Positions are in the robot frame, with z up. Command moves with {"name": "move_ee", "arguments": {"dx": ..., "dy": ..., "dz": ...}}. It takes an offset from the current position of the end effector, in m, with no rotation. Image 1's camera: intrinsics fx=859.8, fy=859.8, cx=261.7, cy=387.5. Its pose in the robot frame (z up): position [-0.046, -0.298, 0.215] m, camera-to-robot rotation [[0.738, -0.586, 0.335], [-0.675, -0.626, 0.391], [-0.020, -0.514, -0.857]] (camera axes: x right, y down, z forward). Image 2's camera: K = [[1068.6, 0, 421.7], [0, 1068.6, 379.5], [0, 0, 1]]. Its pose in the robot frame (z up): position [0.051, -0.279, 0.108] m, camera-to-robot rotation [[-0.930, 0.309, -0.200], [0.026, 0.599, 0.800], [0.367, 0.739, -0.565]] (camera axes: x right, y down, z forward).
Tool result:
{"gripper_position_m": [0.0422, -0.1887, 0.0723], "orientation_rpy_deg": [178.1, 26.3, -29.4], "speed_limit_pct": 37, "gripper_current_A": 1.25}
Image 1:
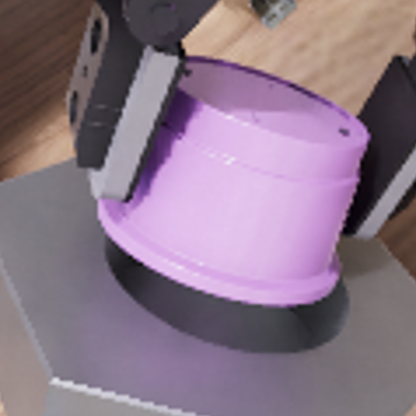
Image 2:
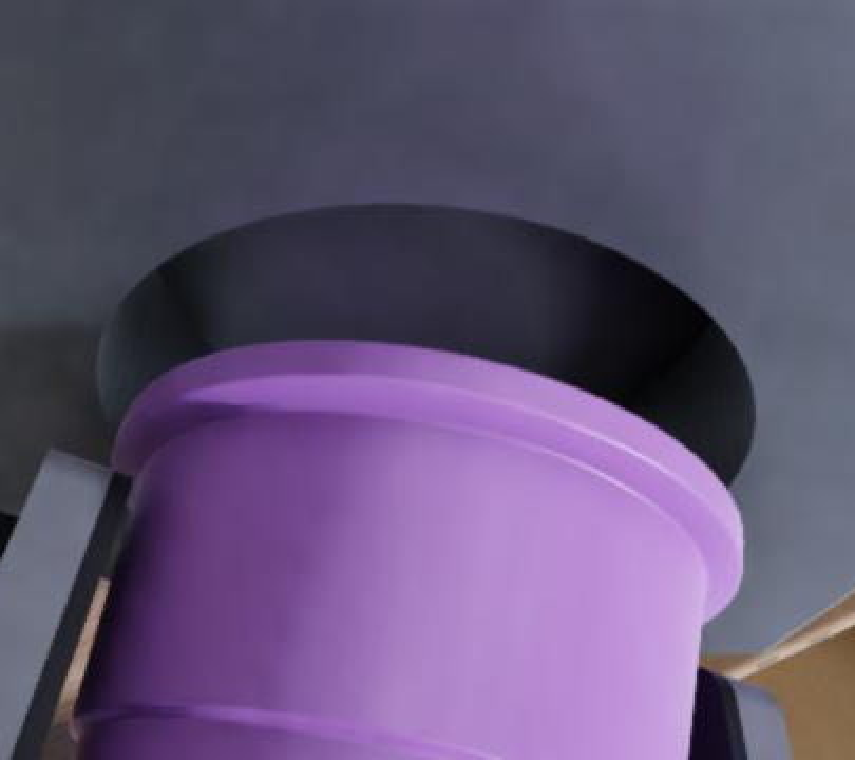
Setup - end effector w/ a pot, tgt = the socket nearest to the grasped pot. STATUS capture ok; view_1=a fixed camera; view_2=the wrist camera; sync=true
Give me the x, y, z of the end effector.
[0.0422, -0.1887, 0.0723]
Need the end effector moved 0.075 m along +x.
{"name": "move_ee", "arguments": {"dx": 0.0750, "dy": 0.0000, "dz": 0.0000}}
